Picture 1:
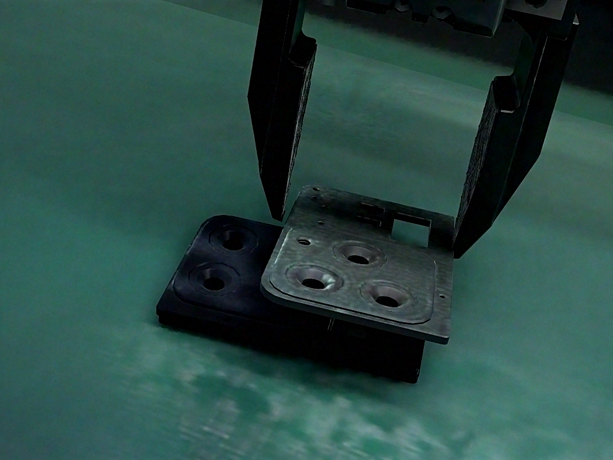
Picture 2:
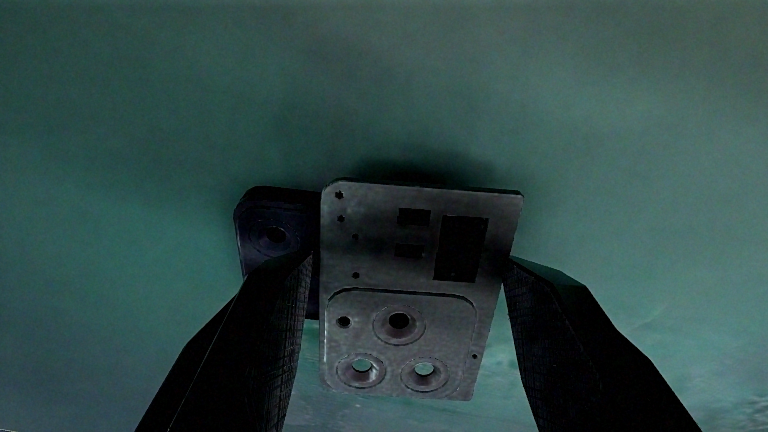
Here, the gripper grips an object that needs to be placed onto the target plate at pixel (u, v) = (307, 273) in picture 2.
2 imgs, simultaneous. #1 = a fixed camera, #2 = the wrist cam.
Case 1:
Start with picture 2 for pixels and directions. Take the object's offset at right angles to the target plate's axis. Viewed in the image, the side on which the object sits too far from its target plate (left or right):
Right

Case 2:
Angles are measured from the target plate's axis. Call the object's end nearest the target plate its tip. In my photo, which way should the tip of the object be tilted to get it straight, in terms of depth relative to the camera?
Toward the camera

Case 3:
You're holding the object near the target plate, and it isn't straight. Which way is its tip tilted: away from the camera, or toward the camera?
away

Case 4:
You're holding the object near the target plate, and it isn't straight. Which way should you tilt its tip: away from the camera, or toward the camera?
toward

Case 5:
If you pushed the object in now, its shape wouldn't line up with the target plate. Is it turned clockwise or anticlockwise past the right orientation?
It's turned anticlockwise past it.

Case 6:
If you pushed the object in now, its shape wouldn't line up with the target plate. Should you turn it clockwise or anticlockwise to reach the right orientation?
Turn it clockwise.

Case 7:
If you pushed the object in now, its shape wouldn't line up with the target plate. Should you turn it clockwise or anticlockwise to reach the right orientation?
Turn it clockwise.

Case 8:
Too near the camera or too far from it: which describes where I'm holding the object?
Too near the camera.

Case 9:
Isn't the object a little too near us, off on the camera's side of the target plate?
Yes

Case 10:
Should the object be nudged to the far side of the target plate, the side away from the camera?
Yes
